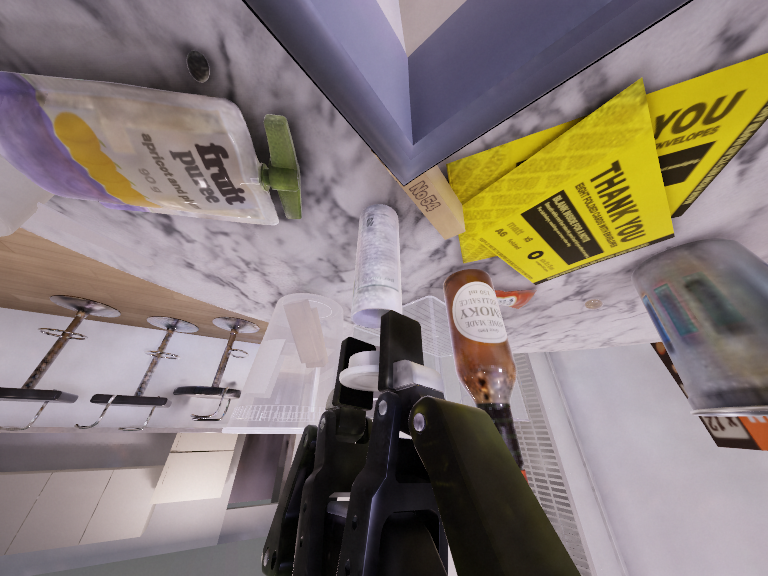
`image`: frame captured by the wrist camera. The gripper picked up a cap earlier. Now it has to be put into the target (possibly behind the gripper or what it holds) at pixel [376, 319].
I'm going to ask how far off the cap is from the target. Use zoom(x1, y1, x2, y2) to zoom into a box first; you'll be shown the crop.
zoom(320, 300, 430, 410)
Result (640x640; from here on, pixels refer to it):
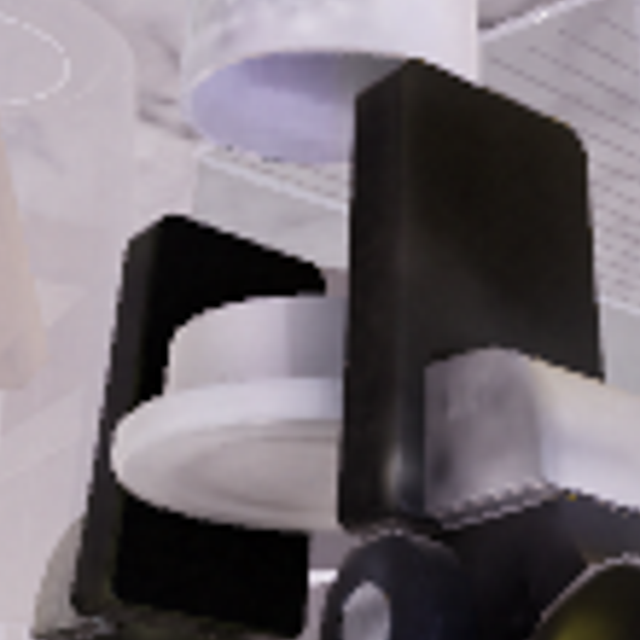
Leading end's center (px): x=323, y=355
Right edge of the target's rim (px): x=470, y=114
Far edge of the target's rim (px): x=328, y=163
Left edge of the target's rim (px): x=187, y=108
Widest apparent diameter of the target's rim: 282 px
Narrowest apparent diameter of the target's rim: 114 px
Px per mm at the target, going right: 10.1
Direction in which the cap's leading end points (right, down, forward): [0.01, -0.80, 0.61]
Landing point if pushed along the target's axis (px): x=330, y=108
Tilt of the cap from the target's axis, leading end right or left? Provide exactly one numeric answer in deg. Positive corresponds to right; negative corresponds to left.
0
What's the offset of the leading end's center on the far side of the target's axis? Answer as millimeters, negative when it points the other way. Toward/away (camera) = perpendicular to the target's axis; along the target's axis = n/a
-0.6
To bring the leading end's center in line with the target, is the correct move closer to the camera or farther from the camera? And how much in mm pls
Farther, 0.6 mm
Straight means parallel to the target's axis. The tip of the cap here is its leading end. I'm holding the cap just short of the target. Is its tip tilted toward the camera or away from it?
Away from the camera.
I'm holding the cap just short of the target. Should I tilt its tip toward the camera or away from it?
Toward the camera.
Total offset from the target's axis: 0.6 mm
